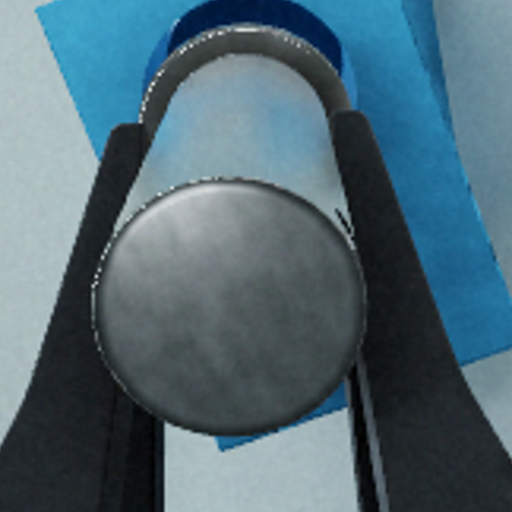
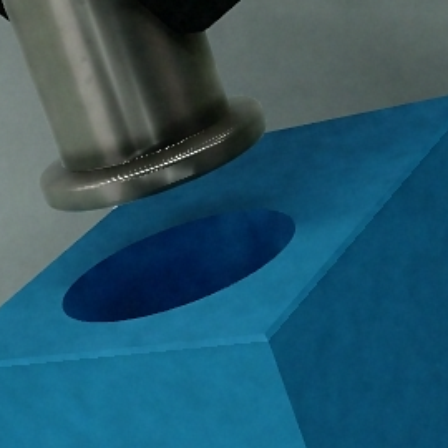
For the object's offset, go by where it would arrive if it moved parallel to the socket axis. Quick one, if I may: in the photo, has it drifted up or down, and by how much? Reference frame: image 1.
Down, 1.9 mm
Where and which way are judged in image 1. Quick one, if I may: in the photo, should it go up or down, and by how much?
Up, 1.9 mm
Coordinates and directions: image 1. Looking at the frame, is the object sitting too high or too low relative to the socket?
Too low
